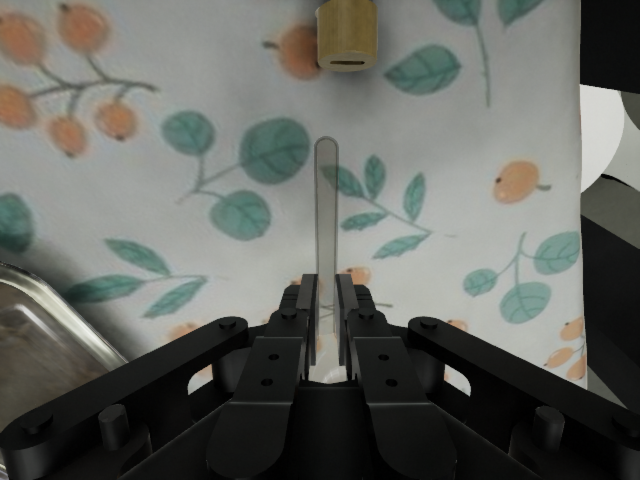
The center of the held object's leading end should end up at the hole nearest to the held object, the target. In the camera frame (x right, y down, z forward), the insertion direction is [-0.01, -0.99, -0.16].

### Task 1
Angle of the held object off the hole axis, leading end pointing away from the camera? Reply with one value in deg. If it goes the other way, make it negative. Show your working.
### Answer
Leading end at (326, 135)
50 mm back along its center line: (325, 256)
If it were straight, that would be at (326, 259)
The difference has a component of 2.1 px away from the camera
At about 0.49 px/mm, that's 2.1 / 0.49 = 4.3 mm
Its rear end leans asin(4.3 / 50) = 5° that way, so its leading end points toward the camera
So: -5
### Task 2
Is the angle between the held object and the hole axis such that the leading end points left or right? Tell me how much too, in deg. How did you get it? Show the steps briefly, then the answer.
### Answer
Leading end at (326, 135)
50 mm back along its center line: (325, 256)
If it were straight, that would be at (326, 259)
The difference has a component of 1.2 px left
At about 2.35 px/mm, that's 1.2 / 2.35 = 0.5 mm
Its rear end leans asin(0.5 / 50) = 1° that way, so its leading end points right
So: 1 deg right
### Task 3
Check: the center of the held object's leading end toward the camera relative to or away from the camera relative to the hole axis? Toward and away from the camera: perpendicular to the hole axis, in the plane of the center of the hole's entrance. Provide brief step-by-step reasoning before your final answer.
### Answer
Leading end at (326, 135), hole at (347, 62)
Gap along the axis ≈ 26.5 mm
Pushed straight in, it lands at (326, 65)
Its miss has a component of 1.7 px away from the camera
Scale that way ≈ 0.86 px/mm
Offset = 1.7 / 0.86 = 2.0 mm
So: Away
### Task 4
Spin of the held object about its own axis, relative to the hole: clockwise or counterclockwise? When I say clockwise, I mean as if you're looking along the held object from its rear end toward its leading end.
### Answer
Clockwise
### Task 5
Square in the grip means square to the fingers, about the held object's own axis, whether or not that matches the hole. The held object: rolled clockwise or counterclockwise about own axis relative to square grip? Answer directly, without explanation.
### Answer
Clockwise
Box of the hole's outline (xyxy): [329, 60, 364, 64]
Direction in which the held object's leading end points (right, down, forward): [0.00, -0.97, -0.24]
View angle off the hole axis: 73 deg
